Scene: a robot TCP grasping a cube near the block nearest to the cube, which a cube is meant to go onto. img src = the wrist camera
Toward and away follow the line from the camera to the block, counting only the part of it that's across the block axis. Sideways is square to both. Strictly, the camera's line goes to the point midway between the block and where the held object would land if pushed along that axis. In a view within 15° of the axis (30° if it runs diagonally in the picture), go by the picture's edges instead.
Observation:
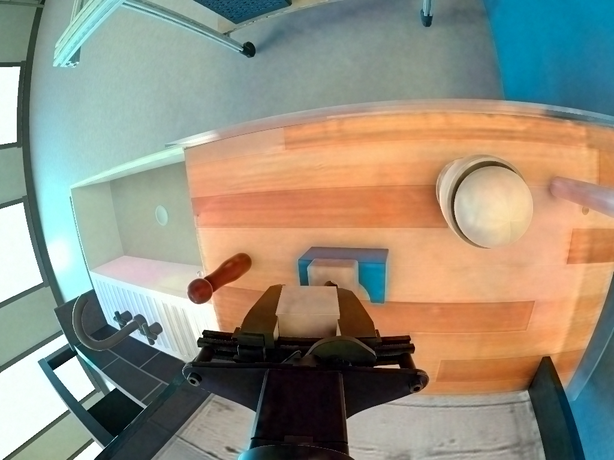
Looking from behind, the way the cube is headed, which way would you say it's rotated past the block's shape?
Clockwise.
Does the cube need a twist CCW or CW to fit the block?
It needs a 6° twist CCW.
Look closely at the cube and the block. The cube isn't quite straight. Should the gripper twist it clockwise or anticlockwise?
anticlockwise
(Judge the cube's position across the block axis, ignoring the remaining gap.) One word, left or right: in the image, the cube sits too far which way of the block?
left
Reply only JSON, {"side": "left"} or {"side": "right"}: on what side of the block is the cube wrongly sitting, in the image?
{"side": "left"}
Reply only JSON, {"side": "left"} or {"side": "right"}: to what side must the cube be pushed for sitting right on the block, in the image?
{"side": "right"}
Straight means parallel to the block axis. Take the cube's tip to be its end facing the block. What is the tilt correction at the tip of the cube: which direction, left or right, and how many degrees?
Right, 16°
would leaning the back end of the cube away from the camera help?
yes
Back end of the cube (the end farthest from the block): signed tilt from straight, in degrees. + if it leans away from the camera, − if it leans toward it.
-9°
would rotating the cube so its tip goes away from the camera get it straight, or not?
no
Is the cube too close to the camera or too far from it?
Too far
